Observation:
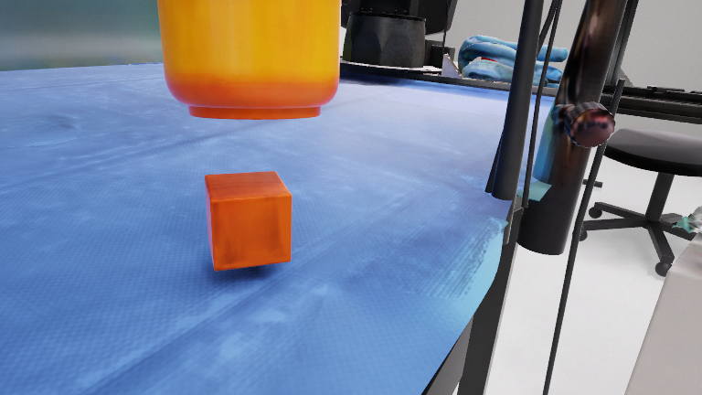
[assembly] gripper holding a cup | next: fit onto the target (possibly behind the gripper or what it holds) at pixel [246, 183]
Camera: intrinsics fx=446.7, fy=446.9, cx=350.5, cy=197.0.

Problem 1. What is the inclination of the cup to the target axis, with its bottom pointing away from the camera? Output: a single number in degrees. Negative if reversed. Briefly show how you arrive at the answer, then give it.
If it were straight, the cup would be seen about 79° from end-on
It's seen about 86° from end-on
Its top leans 86 - 79 = 7° further from the camera, so its bottom points nearer to the camera
Answer: -7
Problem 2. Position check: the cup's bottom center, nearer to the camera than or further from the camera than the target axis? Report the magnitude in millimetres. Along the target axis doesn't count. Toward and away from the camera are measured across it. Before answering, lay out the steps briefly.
Bottom at (256, 114), target at (246, 183)
Gap along the axis ≈ 24.8 mm
Pushed straight on, it lands at (258, 192)
Its miss has a component of 8.7 px nearer to the camera
Scale that way ≈ 1.07 px/mm
Offset = 8.7 / 1.07 = 8.1 mm
Answer: 8.1 mm nearer
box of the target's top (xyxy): [203, 169, 293, 200]
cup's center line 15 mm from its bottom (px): (254, 62)
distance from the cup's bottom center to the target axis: 8.9 mm
